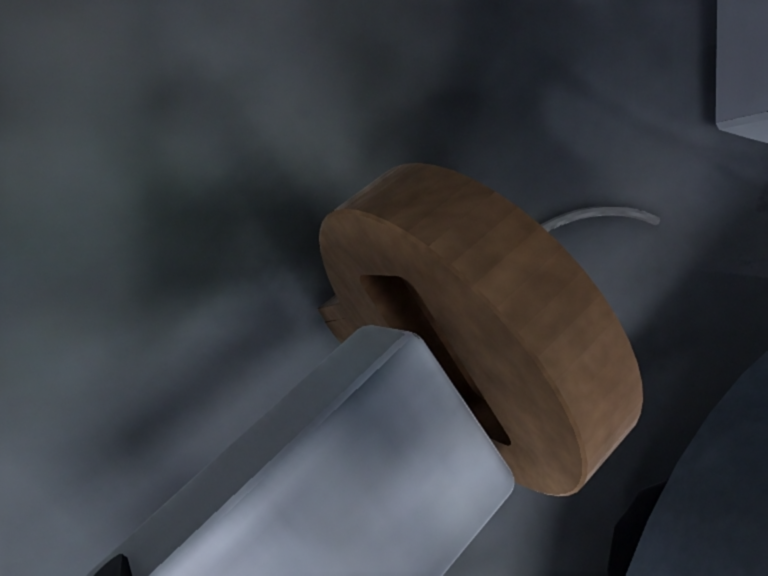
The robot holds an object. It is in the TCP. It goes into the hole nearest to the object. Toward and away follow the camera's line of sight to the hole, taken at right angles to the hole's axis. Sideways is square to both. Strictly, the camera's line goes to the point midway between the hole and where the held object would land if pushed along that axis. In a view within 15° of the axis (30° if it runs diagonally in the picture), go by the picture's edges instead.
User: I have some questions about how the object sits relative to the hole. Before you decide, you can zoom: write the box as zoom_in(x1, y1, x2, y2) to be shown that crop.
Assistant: zoom_in(110, 106, 580, 576)
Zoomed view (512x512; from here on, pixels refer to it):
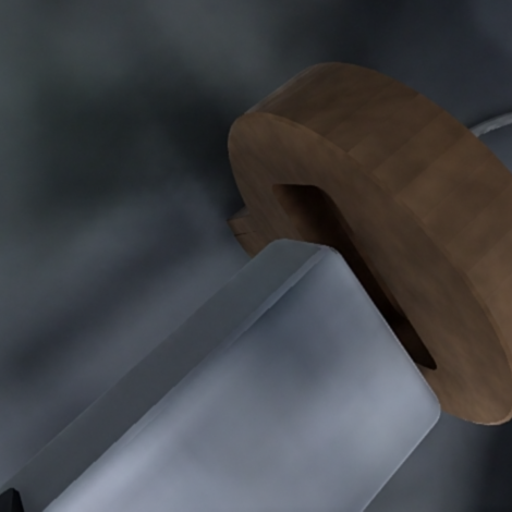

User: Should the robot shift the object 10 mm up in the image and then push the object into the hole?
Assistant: No. Swing the object's rear end 2 deg up in the image, pivoting on its leading end. Then make that move, and push it straight in.

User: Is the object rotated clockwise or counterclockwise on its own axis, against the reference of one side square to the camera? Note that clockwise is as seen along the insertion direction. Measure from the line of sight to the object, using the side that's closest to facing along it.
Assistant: clockwise
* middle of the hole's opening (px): (352, 275)
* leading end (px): (364, 318)
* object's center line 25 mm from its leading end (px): (294, 391)
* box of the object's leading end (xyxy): [282, 233, 449, 407]
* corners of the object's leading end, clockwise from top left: (282, 233), (338, 242), (449, 407), (384, 377)
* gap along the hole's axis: 5 mm
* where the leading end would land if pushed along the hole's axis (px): (378, 304)
